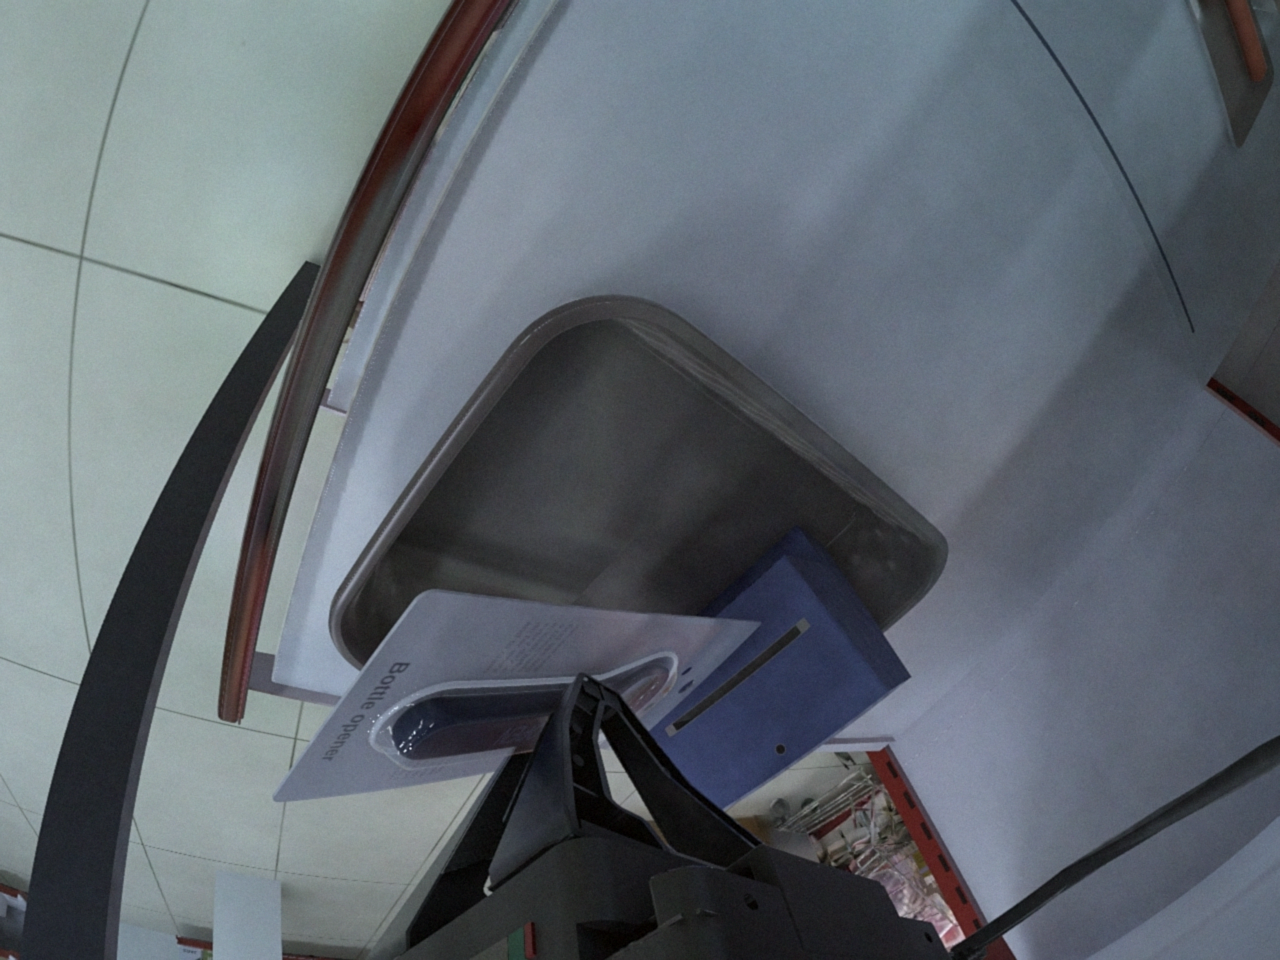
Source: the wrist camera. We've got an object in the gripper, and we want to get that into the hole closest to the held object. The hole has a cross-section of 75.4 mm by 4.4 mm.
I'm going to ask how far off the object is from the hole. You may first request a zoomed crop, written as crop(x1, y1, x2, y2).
crop(220, 240, 940, 960)
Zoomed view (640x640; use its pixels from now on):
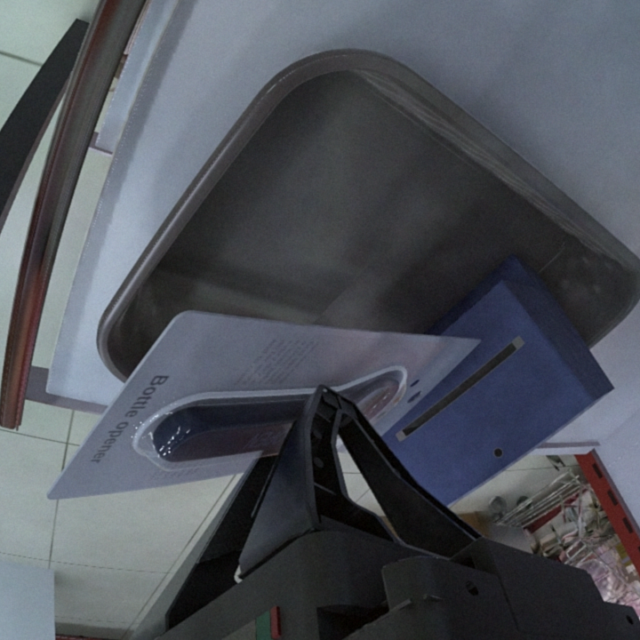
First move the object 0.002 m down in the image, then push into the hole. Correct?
No. Tilt the object's back end 4 deg away from the camera, pivoting on its leading end. Twist it 5 deg clockwise, as seen from its back end. Then make that move, and push it straight in.
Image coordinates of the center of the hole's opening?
[457, 392]
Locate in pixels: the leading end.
[425, 394]
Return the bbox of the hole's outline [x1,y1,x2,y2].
[401, 342, 517, 437]
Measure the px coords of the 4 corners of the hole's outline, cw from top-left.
[401, 430], [511, 342], [517, 349], [406, 437]
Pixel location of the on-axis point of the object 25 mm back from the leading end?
[399, 398]
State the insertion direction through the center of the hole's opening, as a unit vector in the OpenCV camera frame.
[0.55, 0.19, 0.81]
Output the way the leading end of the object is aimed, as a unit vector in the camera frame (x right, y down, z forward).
[0.49, 0.22, 0.84]
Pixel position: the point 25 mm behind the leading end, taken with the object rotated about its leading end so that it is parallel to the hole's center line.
[395, 399]
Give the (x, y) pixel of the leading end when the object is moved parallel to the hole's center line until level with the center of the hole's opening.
[455, 389]
